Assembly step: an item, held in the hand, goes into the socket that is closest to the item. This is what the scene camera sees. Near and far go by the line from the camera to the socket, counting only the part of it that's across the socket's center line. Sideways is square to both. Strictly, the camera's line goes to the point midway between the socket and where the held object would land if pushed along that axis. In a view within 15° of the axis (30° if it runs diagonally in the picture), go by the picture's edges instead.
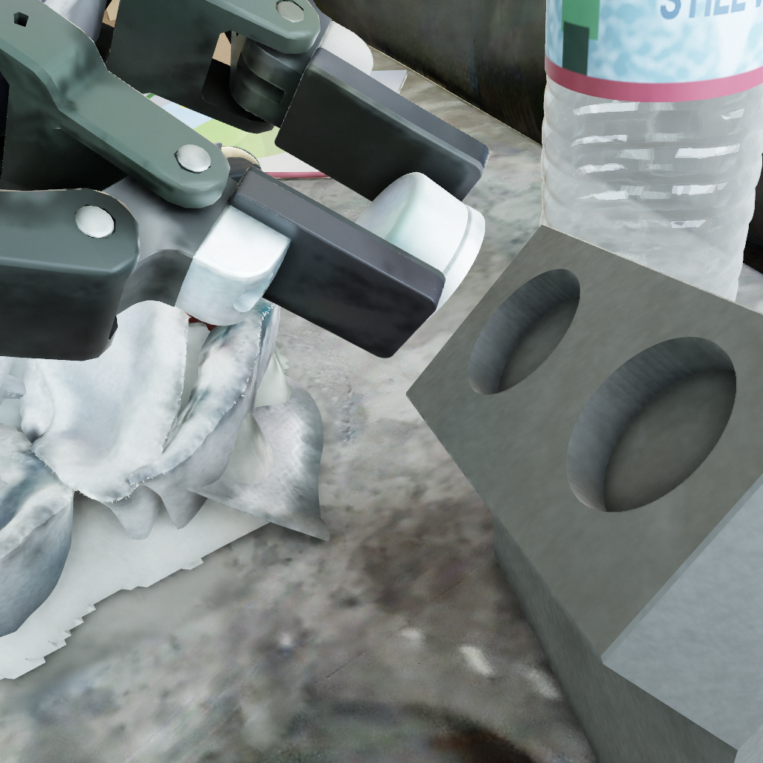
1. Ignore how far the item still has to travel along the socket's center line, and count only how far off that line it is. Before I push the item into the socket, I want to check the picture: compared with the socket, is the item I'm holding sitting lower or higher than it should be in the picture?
lower
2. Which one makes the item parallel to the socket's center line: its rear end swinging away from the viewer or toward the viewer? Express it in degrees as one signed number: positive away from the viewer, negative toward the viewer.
0
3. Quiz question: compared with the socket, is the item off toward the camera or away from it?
Away from it
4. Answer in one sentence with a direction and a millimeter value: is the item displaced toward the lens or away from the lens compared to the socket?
It is displaced 2.0 mm away from the lens.
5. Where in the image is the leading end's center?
(431, 274)
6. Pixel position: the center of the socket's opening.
(521, 330)
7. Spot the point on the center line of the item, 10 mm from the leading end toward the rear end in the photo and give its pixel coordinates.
(391, 242)
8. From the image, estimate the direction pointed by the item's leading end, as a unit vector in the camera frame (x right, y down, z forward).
[0.76, 0.53, 0.38]
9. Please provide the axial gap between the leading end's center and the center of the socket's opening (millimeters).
21.3 mm
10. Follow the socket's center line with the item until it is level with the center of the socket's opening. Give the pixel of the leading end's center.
(509, 337)
